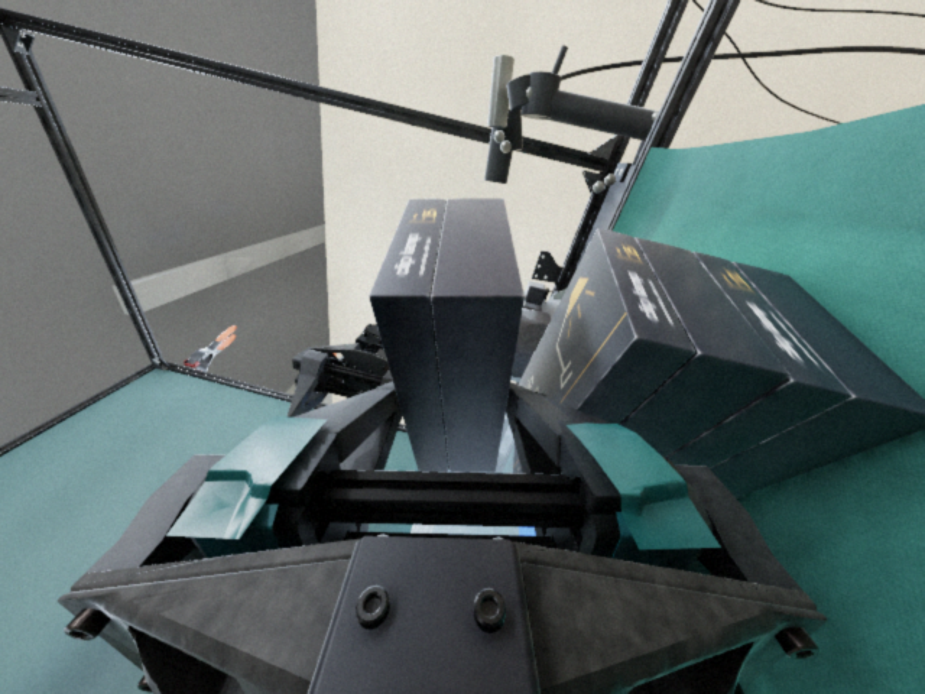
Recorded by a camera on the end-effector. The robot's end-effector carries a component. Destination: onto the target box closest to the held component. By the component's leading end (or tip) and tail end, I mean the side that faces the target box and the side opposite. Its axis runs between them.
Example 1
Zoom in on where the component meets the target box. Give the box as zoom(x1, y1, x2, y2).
zoom(210, 100, 740, 630)
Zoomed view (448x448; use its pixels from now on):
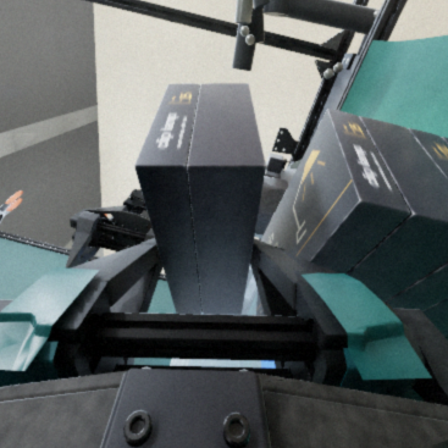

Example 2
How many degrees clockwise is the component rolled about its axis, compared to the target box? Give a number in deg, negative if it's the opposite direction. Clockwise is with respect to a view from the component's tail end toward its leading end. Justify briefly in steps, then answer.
Across its leading end, its midline runs from (241, 173) to (249, 266)
Matched to the target box, that would run from (241, 173) to (249, 266)
So it's rolled about 0°
So: 0

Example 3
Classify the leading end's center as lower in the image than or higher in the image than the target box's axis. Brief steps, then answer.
Leading end at (244, 211), target box at (287, 229)
Gap along the axis ≈ 32.2 mm
Pushed straight on, it lands at (289, 223)
Its miss has a component of 7.0 px up in the image
Scale that way ≈ 1.41 px/mm
Offset = 7.0 / 1.41 = 5.0 mm
So: Higher

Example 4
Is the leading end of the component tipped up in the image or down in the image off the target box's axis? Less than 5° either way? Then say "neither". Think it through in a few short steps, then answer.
Leading end at (244, 211)
50 mm back along its center line: (174, 211)
If it were straight, that would be at (176, 194)
The difference has a component of 17.1 px down in the image
At about 1.41 px/mm, that's 17.1 / 1.41 = 12.1 mm
Its tail end leans asin(12.1 / 50) = 14° that way, so its leading end points up in the image
So: Up
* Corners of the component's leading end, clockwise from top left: (248, 83), (266, 165), (241, 315), (236, 228)
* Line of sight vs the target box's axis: 74°
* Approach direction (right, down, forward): [0.97, 0.25, -0.02]
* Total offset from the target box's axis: 5.1 mm
